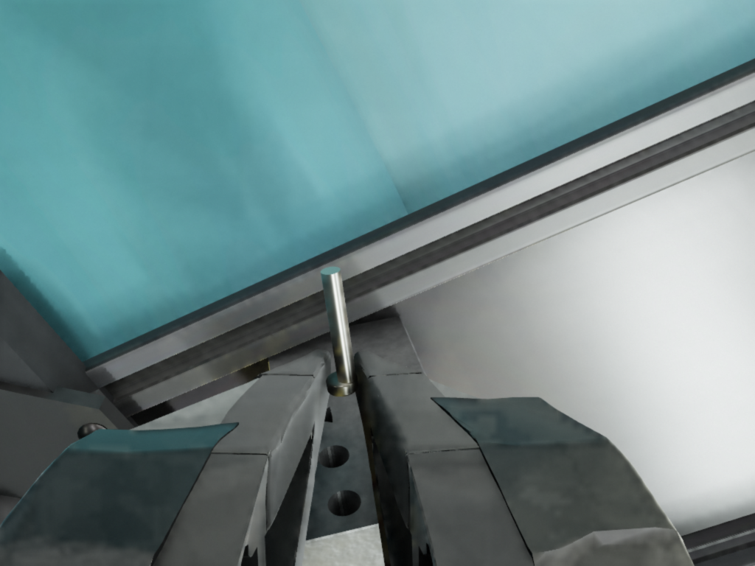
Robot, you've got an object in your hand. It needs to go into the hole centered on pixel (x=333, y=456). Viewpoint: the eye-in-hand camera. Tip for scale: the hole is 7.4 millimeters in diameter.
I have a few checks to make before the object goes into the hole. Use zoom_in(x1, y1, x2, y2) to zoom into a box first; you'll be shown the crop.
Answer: zoom_in(140, 226, 480, 566)
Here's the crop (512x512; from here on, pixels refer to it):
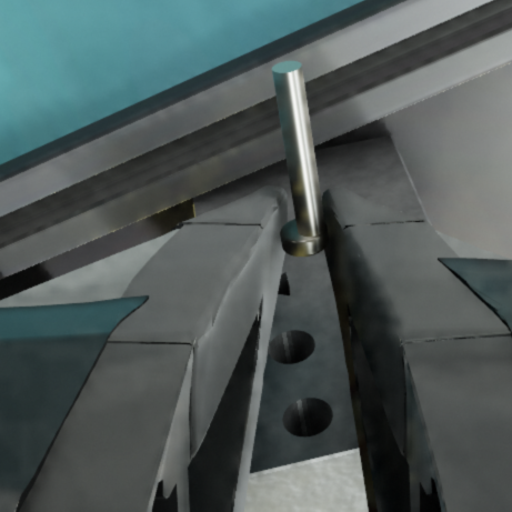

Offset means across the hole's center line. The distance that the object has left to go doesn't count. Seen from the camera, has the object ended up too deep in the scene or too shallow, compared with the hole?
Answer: Too shallow

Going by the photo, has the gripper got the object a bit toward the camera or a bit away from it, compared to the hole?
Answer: A bit toward the camera, 4.9 mm.

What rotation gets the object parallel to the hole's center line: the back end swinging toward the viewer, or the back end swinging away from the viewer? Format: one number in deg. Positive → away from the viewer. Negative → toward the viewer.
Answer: -7

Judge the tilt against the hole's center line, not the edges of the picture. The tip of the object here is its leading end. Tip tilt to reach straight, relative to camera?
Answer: 7° away from the camera.
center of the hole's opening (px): [291, 346]
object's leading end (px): [305, 245]
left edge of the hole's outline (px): [268, 351]
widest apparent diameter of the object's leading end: 47 px
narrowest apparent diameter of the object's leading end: 25 px
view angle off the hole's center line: 47°
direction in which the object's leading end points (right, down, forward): [0.11, 0.91, 0.40]
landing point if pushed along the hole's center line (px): [324, 363]
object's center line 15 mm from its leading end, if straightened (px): [292, 160]
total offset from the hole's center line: 6.7 mm
